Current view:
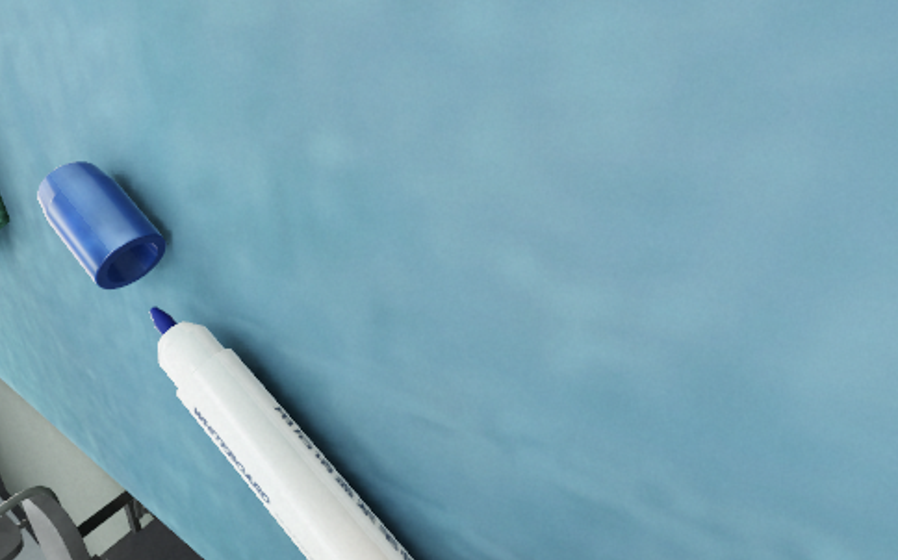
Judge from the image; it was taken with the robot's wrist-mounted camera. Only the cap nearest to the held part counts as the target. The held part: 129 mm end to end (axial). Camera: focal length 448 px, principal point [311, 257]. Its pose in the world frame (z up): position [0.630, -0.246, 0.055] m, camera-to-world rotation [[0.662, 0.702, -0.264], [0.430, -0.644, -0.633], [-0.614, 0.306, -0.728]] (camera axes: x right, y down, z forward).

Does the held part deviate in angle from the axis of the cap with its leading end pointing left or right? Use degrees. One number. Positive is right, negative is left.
-1

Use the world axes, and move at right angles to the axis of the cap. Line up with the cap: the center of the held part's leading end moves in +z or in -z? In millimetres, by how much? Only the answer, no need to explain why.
-z, 1.7 mm

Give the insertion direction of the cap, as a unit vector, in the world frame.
[-1.00, 0.00, 0.01]

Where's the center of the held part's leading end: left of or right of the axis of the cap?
Left

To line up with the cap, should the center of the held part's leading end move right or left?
Right

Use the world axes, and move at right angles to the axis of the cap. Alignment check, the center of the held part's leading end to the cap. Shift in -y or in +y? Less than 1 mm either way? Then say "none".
+y

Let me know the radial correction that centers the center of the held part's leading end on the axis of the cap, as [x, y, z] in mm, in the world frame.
[0.0, 3.3, -1.7]

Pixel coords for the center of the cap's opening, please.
[133, 263]

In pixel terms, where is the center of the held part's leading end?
[153, 309]

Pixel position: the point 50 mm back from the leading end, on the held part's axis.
[291, 476]

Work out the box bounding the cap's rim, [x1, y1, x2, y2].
[106, 243, 157, 282]

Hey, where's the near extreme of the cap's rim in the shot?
[124, 251]

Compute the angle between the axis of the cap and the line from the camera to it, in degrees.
62°

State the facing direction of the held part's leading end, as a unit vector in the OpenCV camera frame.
[-0.68, -0.69, 0.25]

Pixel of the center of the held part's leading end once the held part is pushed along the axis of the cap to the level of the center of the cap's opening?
[124, 273]
